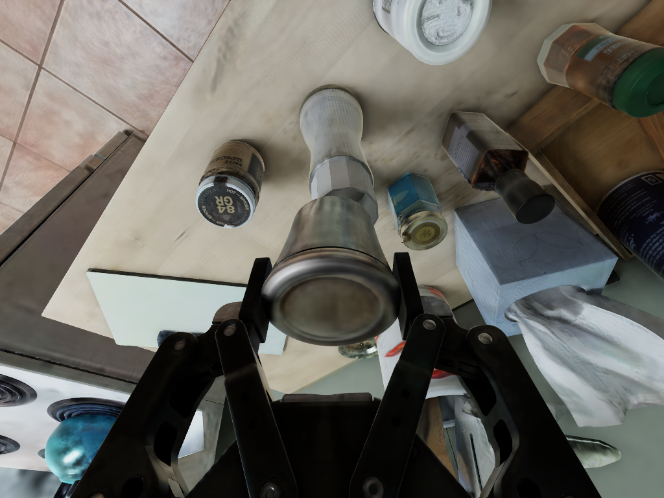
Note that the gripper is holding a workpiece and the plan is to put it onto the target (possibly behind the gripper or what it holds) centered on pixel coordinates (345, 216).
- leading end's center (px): [333, 229]
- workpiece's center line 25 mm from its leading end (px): [332, 258]
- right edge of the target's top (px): [379, 211]
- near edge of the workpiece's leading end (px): [328, 195]
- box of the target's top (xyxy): [312, 187, 378, 241]
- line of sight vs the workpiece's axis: 38°
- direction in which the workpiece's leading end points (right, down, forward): [0.02, -0.66, 0.75]
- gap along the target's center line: 14.1 mm
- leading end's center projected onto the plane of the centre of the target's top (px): [331, 215]
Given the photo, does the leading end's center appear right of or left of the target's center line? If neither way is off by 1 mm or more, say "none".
left
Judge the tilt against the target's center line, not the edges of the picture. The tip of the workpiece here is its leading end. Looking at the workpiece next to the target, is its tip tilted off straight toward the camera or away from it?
Its tip is tilted off away from the camera.
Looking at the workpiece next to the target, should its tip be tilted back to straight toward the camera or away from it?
Its tip should be tilted back toward the camera.
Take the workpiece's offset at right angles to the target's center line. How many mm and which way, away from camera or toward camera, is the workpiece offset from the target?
1.6 mm toward the camera.
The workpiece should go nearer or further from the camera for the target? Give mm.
Further, 1.6 mm.
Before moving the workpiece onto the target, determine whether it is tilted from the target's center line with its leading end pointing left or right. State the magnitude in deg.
4° right
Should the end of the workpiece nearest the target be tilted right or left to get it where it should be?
left
